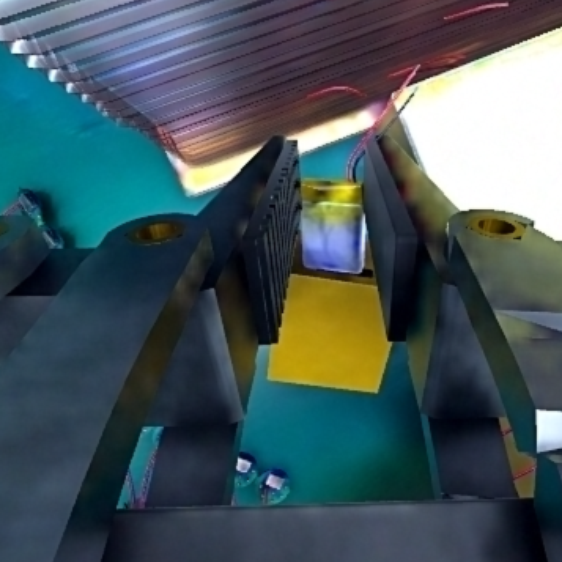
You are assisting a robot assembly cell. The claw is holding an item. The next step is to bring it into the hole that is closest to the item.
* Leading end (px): (333, 268)
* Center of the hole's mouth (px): (343, 269)
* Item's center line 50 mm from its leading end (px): (330, 102)
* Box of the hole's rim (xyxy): [311, 260, 374, 278]
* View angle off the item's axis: 63.2°
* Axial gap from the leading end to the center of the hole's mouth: 2 mm
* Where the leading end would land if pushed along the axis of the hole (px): (332, 272)
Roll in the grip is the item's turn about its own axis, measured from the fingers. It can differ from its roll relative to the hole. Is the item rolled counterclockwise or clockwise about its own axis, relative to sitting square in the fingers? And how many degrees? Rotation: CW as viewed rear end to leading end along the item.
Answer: Clockwise, 15.0°
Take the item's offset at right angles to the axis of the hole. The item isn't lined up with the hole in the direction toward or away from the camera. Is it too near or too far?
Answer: Too near
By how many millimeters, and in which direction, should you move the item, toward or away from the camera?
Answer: 4 mm away from the camera
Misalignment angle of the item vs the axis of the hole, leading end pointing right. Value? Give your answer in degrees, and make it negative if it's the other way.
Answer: 10.0
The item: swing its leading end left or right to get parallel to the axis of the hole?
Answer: Left
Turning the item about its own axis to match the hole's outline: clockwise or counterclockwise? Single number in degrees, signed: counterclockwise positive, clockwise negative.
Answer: 14.3
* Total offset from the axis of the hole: 5 mm
